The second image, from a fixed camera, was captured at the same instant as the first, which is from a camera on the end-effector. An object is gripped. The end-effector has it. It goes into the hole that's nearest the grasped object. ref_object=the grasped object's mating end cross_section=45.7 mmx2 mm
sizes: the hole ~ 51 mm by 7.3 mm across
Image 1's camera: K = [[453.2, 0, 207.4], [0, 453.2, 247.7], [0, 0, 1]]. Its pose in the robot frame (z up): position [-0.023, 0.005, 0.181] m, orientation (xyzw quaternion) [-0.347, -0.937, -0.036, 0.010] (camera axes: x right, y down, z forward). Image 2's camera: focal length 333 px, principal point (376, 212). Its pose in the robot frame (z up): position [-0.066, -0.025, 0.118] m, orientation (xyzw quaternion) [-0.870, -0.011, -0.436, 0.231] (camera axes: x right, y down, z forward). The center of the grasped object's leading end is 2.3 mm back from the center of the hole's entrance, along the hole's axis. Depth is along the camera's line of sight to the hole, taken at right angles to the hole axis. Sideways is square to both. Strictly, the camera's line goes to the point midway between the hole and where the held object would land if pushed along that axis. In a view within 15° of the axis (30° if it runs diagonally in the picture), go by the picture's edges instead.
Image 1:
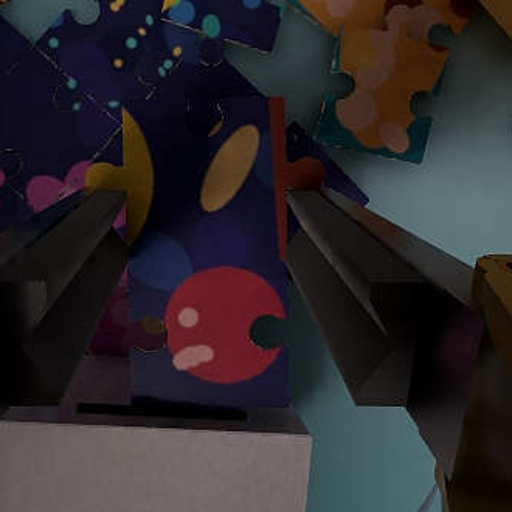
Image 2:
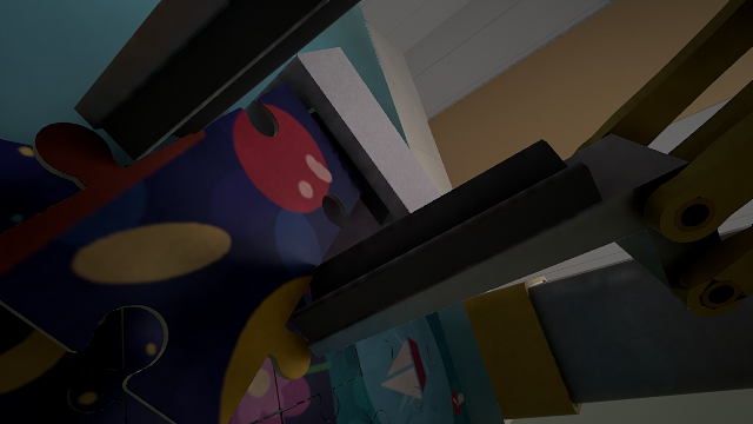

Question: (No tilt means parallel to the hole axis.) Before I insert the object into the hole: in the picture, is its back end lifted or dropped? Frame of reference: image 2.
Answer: Dropped

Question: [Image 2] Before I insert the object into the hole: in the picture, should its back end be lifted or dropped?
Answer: Lifted

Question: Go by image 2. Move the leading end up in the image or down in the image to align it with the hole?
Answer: down

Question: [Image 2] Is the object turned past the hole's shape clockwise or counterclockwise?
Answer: clockwise

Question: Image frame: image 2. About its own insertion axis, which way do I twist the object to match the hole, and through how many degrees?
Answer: Counterclockwise, through 4.3 degrees.
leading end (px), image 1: (210, 408)
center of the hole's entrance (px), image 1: (163, 411)
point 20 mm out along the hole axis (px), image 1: (168, 344)
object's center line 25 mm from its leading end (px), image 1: (208, 322)
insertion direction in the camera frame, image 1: [-0.08, 1.00, 0.06]
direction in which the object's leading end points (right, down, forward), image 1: [0.02, 1.00, 0.04]
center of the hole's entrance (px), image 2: (349, 170)
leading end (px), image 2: (326, 140)
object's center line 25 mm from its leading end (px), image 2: (294, 172)
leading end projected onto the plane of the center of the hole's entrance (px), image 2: (329, 138)
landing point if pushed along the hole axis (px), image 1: (209, 416)

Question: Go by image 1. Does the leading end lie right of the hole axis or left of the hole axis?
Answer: right

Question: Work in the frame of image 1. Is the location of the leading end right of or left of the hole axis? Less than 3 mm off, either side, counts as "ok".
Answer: right

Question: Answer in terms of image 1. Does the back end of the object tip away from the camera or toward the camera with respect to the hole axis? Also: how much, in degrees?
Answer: 1.1° away
